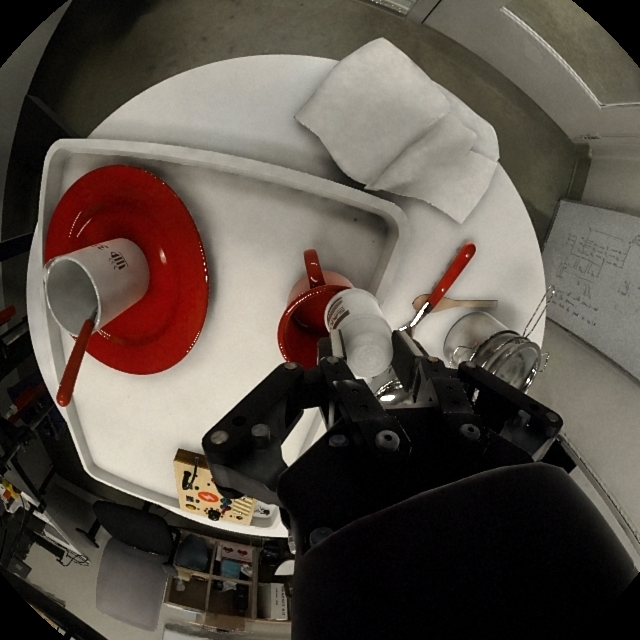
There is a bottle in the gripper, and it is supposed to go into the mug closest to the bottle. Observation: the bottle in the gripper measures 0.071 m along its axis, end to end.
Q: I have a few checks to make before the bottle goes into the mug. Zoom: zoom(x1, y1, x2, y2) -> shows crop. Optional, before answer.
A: zoom(230, 200, 470, 440)
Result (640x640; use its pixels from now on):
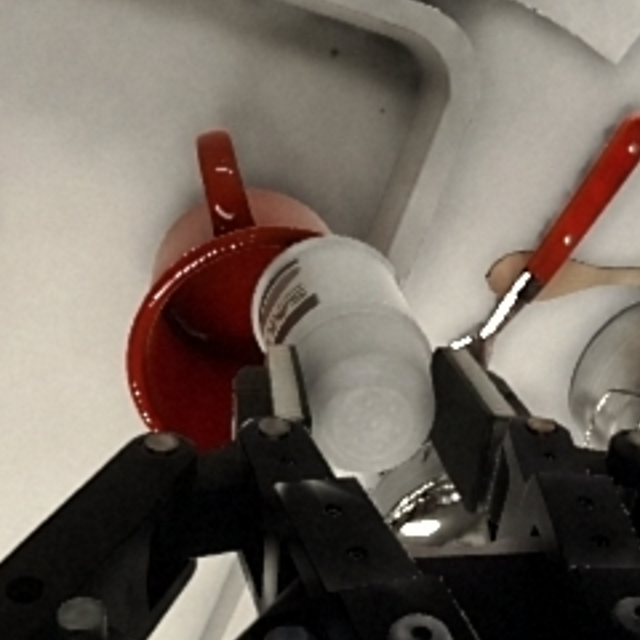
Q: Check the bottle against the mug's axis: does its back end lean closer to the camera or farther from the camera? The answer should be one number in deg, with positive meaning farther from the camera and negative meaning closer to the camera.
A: -3
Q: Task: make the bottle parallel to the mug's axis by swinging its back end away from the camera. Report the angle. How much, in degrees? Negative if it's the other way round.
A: 3
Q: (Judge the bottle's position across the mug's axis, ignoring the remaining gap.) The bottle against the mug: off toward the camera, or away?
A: toward the camera
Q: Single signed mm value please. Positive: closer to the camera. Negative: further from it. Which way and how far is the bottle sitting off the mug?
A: 18
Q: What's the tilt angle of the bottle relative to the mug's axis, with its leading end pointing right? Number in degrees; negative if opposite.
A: 1
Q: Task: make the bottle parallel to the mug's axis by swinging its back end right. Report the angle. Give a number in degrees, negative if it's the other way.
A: 1
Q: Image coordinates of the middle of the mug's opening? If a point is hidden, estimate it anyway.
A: [271, 368]
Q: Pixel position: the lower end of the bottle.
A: [328, 310]
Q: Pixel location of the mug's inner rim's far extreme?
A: [304, 467]
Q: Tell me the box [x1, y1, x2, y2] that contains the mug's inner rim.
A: [143, 246, 395, 472]
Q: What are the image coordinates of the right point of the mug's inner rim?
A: [393, 330]
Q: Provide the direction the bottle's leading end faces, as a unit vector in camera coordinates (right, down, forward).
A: [-0.03, -0.35, 0.93]
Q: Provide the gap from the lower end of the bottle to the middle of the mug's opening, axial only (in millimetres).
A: 9 mm
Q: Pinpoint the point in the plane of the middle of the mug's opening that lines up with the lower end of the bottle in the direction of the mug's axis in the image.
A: [323, 298]
